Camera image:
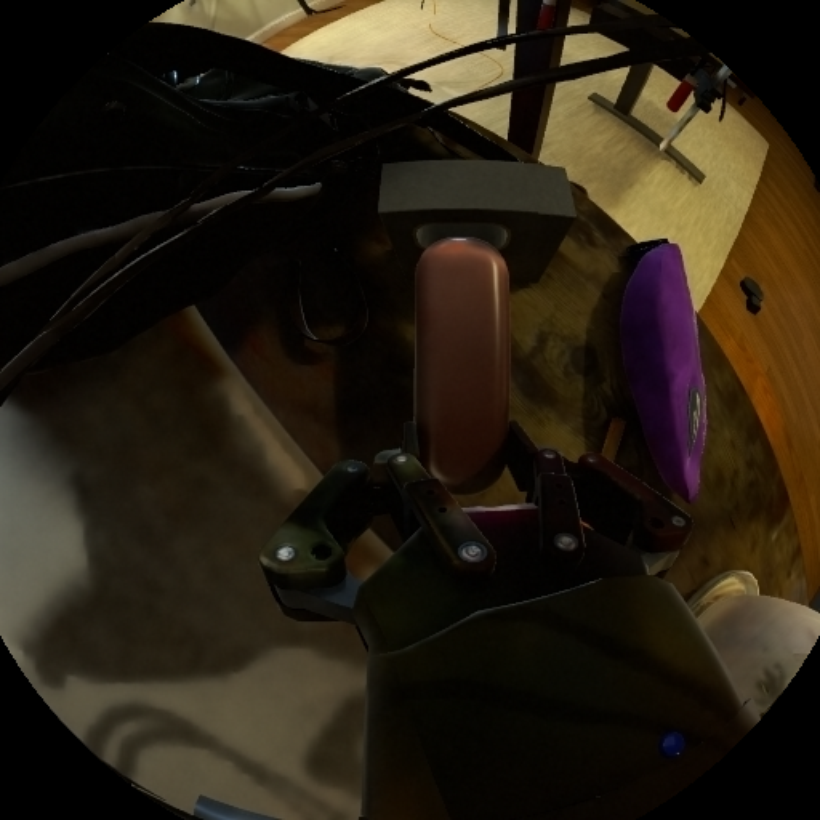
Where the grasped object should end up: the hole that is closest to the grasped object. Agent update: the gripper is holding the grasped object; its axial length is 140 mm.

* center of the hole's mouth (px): (461, 237)
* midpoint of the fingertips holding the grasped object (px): (460, 435)
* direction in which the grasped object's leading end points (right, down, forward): [0.01, -1.00, -0.10]
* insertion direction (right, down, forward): [0.03, -1.00, 0.00]
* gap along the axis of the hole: 11 mm
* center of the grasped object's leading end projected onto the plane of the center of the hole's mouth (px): (460, 225)
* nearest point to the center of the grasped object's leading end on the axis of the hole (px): (462, 252)
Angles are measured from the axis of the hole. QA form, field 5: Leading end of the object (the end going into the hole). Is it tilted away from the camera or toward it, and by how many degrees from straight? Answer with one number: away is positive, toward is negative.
-6°
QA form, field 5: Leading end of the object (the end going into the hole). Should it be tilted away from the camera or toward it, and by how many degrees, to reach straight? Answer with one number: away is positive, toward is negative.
6°
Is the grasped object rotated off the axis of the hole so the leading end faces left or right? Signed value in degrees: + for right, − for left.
0
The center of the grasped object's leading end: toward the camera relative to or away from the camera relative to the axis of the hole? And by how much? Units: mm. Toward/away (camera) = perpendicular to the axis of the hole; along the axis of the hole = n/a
toward, 14 mm
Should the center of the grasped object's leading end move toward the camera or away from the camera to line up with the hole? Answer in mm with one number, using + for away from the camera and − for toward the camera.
+14
